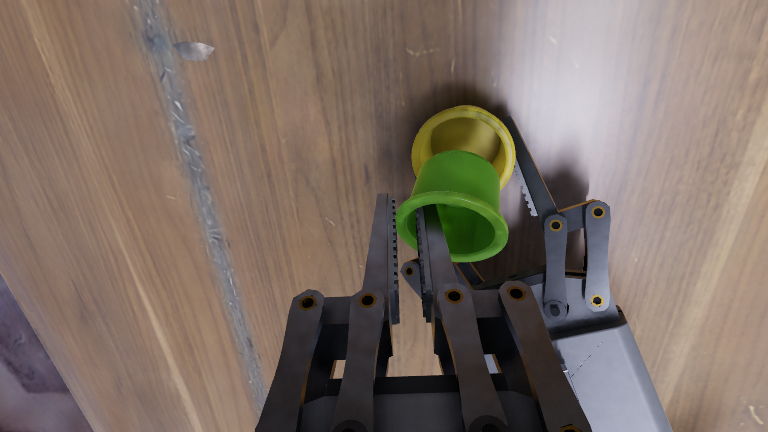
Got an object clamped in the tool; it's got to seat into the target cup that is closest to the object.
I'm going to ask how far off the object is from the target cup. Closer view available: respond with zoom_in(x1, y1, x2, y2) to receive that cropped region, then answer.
zoom_in(360, 70, 570, 280)
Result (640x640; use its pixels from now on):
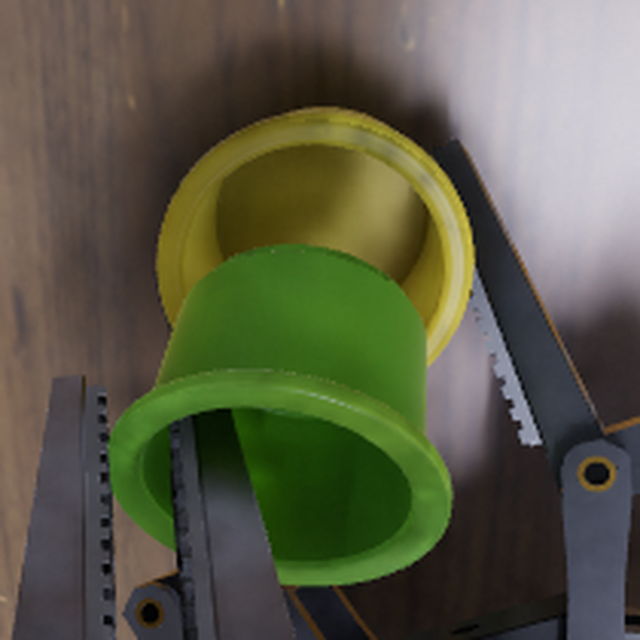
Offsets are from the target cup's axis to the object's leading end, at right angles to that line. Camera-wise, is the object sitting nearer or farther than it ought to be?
farther
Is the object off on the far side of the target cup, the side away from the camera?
Yes
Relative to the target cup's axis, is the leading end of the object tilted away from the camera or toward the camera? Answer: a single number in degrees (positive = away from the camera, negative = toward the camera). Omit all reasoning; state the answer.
-25.8
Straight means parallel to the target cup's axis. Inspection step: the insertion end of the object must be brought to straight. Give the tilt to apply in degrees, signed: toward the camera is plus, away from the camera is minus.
-25.8°
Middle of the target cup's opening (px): (309, 273)
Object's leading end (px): (302, 325)
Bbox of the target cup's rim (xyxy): [182, 144, 444, 390]
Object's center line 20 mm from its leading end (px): (285, 421)
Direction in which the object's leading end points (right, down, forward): [0.24, -0.79, 0.57]
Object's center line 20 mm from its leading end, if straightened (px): (293, 375)
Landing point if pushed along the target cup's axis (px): (309, 283)
